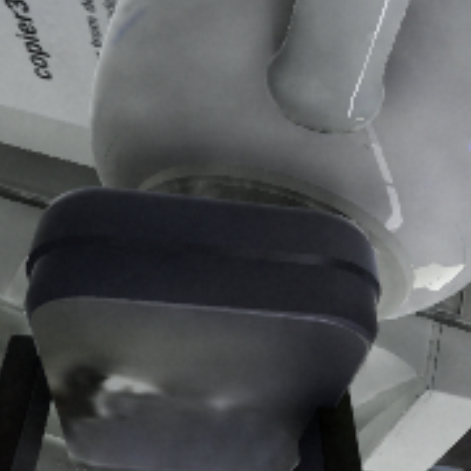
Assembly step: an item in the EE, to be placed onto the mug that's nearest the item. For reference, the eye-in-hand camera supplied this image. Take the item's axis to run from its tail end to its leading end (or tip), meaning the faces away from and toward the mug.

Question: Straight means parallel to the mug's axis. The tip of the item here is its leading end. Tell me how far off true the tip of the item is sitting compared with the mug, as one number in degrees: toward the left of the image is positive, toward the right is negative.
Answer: 15°
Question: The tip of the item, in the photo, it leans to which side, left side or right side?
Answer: left
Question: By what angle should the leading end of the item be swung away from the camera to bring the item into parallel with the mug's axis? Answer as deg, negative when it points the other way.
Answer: -9
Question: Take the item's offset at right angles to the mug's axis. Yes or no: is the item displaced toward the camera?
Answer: No
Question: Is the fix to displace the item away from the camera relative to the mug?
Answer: No
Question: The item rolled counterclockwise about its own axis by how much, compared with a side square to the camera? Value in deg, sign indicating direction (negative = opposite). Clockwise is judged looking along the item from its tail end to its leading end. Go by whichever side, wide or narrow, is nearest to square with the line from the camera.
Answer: -3
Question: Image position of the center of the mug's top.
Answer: (264, 263)
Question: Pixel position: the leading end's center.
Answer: (197, 328)
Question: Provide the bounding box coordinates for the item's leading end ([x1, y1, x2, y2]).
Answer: [35, 174, 395, 412]
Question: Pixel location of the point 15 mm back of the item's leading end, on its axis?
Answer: (193, 391)
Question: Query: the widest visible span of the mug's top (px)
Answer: 290
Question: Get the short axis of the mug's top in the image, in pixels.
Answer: 133
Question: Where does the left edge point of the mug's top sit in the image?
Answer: (129, 215)
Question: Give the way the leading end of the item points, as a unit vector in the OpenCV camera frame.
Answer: [0.02, -0.81, 0.59]
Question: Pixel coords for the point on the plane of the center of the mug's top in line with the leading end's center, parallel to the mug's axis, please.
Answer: (223, 257)
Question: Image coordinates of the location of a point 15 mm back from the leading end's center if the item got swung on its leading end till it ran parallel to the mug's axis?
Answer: (174, 390)
